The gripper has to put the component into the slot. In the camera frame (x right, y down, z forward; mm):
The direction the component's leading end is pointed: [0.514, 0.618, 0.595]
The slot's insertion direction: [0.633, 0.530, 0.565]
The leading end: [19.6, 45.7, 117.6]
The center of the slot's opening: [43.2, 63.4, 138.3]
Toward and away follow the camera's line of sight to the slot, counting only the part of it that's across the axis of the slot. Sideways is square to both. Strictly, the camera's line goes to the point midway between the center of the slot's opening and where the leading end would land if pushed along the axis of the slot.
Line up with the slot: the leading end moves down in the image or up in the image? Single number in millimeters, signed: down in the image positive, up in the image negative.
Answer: -1.7

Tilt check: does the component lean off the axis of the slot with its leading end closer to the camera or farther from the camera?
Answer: farther

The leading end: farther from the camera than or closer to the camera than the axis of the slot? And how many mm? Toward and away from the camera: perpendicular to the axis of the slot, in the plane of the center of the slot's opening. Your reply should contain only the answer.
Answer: 0.0 mm

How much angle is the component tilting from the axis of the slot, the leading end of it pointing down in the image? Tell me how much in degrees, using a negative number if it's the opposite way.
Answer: 7
